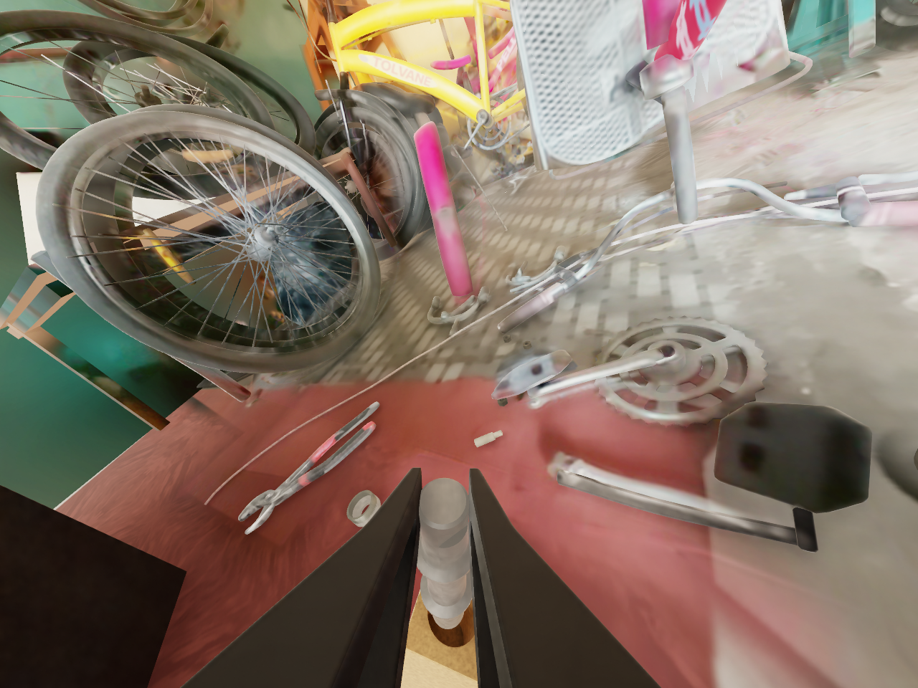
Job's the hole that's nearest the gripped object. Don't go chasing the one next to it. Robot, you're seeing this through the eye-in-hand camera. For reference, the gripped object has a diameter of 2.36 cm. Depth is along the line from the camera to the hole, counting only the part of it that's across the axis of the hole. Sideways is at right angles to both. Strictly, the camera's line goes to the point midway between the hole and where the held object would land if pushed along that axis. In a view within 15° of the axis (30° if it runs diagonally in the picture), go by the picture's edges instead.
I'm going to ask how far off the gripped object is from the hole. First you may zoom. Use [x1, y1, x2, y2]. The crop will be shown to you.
[360, 480, 550, 670]
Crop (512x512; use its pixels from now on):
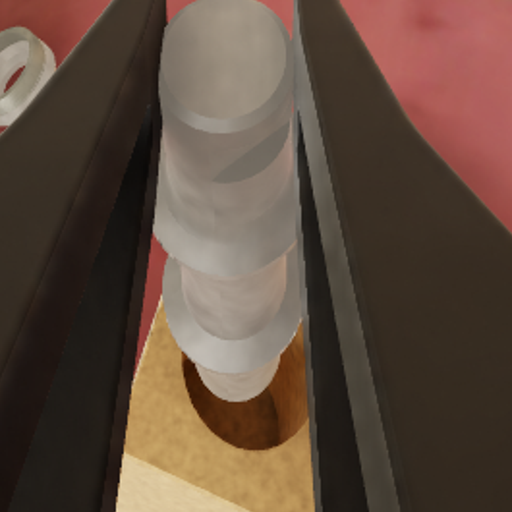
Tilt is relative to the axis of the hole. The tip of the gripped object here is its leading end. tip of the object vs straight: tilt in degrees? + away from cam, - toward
+11°
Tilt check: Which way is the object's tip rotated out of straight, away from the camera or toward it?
The tip is rotated 11° away from the camera.
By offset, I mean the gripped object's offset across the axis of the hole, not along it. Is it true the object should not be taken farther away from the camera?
No
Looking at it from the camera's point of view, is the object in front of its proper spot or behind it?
front
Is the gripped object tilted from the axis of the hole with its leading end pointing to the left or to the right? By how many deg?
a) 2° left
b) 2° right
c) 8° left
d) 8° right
d
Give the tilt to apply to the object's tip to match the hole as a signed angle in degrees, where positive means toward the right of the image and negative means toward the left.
-8°
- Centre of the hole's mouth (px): (252, 356)
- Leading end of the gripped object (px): (237, 346)
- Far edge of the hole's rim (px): (284, 287)
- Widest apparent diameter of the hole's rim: 176 px
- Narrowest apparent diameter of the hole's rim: 138 px
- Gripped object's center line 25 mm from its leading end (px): (235, 299)
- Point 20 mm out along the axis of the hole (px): (275, 308)
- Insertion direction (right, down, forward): [-0.22, 0.85, 0.49]
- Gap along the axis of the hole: 5.7 mm
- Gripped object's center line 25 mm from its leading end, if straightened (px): (267, 282)
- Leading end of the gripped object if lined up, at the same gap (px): (258, 343)
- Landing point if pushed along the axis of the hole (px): (231, 359)
